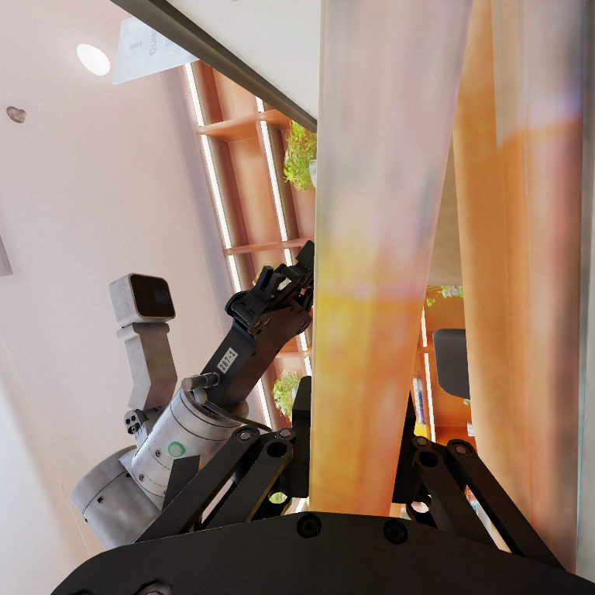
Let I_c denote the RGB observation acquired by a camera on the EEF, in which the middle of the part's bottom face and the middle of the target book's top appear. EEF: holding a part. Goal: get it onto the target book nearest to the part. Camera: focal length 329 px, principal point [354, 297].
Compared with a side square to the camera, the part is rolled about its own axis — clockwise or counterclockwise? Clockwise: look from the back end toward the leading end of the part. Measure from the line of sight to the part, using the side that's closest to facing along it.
clockwise
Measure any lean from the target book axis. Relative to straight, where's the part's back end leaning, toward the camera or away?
It's leaning toward the camera.
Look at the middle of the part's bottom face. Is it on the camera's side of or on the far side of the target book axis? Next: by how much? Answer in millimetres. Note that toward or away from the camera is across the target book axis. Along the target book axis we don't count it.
Can't tell exactly from this view: probably between 3.0 mm to the camera's side and 12.0 mm to the far side. A closer look or another angle would help.
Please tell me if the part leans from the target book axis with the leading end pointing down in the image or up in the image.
down
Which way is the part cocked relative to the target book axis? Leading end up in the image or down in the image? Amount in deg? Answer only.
8° down
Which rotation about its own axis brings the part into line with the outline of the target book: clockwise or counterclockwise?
counterclockwise
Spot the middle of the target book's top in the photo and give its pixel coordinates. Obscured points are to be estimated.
[477, 297]
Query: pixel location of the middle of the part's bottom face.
[379, 322]
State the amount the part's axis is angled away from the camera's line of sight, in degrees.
84
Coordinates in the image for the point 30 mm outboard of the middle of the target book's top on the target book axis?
[402, 303]
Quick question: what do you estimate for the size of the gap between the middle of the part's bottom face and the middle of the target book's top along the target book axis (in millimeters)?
40.6
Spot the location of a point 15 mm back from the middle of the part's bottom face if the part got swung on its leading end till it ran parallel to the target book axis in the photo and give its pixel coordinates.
[346, 324]
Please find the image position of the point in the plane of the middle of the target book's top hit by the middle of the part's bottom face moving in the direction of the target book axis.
[478, 315]
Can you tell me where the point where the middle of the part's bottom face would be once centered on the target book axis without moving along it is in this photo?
[377, 304]
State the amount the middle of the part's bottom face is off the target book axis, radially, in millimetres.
7.6
